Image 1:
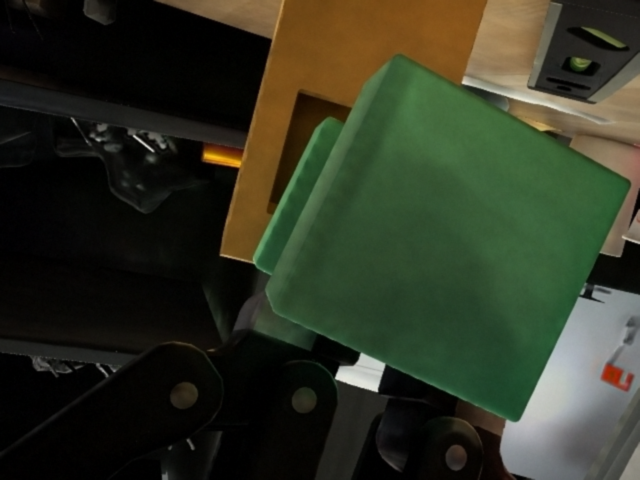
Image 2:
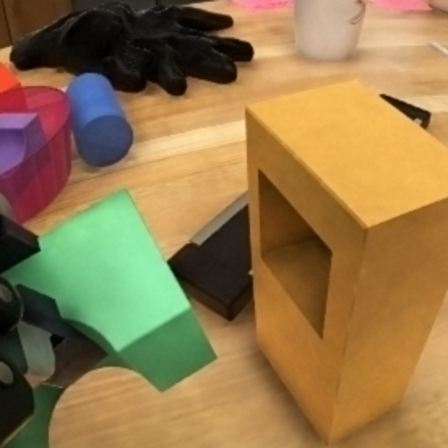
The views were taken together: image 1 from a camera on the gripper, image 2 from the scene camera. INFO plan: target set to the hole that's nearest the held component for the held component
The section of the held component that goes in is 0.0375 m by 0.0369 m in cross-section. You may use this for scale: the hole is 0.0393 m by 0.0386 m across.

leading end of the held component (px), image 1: (350, 225)
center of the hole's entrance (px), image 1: (344, 168)
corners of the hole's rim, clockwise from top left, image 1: (299, 87), (422, 124), (386, 244), (265, 213)
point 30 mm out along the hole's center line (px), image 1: (362, 180)
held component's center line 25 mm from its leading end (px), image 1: (374, 229)
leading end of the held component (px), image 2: (172, 277)
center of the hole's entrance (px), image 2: (290, 255)
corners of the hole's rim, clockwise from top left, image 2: (257, 166), (332, 251), (322, 340), (260, 258)
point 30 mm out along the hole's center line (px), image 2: (196, 295)
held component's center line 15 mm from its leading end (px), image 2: (122, 307)
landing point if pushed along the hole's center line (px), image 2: (292, 228)
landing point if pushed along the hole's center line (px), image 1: (331, 204)

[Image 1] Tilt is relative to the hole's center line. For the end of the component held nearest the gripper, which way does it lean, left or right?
right

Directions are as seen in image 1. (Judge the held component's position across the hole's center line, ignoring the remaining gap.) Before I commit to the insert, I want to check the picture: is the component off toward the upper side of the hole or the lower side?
It's off toward the lower side in the picture.

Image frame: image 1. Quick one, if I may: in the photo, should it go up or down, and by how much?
Up, 10.8 mm

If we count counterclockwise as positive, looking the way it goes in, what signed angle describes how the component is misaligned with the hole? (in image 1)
-12°

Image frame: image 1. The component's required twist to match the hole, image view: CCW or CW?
CCW

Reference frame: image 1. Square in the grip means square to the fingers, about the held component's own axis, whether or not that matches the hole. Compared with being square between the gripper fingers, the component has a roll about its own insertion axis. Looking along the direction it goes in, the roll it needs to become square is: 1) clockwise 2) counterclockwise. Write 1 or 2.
2

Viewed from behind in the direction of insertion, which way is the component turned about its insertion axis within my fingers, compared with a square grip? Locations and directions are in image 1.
Clockwise

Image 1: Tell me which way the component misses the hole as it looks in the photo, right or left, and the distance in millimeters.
Left, 4.0 millimeters

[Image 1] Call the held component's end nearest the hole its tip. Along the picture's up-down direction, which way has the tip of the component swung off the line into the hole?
Downward

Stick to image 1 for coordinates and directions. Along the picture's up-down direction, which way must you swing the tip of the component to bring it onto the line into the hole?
Upward

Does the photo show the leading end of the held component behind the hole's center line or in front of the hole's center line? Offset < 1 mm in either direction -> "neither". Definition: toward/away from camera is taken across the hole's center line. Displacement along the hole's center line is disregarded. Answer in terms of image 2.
in front

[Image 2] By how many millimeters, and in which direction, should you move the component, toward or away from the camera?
9.3 mm away from the camera
